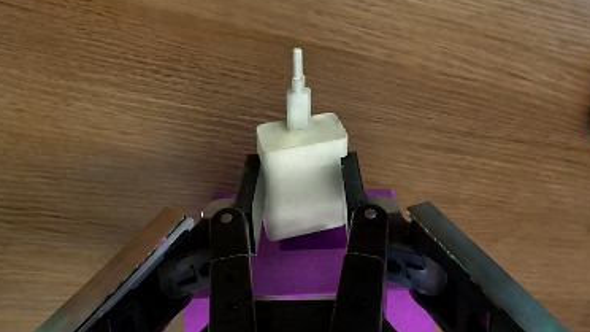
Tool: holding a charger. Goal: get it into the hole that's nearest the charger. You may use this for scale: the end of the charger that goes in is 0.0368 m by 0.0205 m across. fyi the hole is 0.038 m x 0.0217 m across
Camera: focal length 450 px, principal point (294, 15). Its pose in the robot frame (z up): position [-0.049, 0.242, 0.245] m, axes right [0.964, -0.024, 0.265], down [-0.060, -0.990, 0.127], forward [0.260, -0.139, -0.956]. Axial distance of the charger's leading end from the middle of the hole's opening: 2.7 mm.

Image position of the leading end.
(303, 231)

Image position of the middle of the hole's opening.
(317, 234)

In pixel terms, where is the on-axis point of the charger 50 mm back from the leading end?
(301, 143)

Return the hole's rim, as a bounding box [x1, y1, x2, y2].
[277, 219, 361, 250]

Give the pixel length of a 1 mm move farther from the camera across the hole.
1.3

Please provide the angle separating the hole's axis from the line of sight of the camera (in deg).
56°

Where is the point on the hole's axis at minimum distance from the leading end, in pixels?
(317, 229)

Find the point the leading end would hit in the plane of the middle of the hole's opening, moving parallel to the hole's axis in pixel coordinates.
(303, 237)

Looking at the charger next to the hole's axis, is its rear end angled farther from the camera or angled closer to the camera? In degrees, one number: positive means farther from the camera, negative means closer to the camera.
-13

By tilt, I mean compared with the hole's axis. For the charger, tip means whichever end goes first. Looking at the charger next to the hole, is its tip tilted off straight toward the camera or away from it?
Its tip is tilted off away from the camera.

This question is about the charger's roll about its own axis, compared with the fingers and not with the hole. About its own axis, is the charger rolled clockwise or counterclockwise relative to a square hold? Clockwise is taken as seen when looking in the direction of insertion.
Counterclockwise

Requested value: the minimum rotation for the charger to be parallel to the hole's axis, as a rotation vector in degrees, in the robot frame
[-13, 0, -4]

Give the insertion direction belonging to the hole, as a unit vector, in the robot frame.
[0.00, -1.00, 0.00]

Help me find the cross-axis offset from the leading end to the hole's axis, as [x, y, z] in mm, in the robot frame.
[7.1, 0.0, 0.4]

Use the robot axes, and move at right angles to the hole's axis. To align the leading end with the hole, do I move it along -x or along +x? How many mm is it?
+x, 7.1 mm

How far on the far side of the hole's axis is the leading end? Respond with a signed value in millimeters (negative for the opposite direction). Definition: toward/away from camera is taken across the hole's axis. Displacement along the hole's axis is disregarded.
-1.7

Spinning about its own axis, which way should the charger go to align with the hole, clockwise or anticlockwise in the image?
It should go clockwise.
